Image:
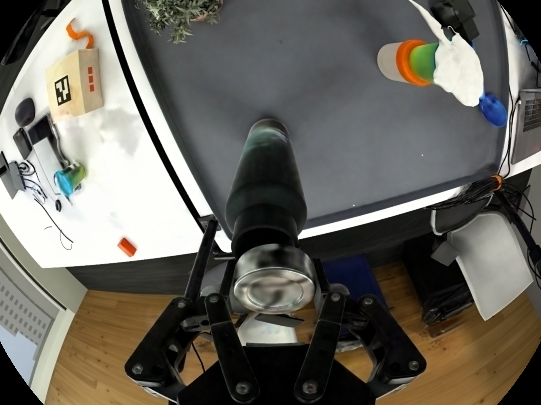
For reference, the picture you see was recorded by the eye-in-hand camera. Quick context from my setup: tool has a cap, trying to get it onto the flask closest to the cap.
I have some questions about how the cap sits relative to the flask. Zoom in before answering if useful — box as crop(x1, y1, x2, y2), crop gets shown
crop(190, 190, 330, 330)
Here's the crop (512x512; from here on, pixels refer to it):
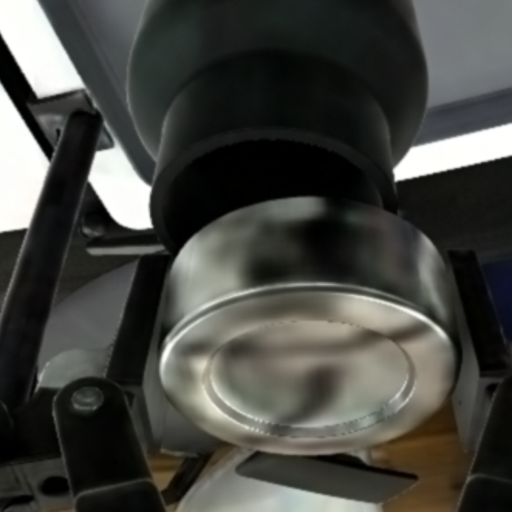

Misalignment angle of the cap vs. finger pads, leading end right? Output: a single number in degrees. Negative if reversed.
0.0

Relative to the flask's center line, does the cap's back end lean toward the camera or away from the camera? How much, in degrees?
Toward, 4.8 degrees

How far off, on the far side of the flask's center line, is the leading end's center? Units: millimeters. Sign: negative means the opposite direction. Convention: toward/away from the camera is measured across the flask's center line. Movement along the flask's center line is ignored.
15

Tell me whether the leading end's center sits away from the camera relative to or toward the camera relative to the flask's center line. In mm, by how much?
Away, 15 mm

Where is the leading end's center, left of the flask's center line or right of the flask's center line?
Right

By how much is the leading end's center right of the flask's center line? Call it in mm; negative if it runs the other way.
7
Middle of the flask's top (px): (273, 220)
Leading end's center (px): (308, 297)
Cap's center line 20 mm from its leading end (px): (309, 377)
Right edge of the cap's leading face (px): (446, 295)
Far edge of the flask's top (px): (274, 294)
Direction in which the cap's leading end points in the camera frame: [0.00, -0.50, 0.86]
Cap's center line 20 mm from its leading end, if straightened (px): (309, 382)
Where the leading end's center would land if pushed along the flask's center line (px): (308, 269)
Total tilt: 4.8 degrees
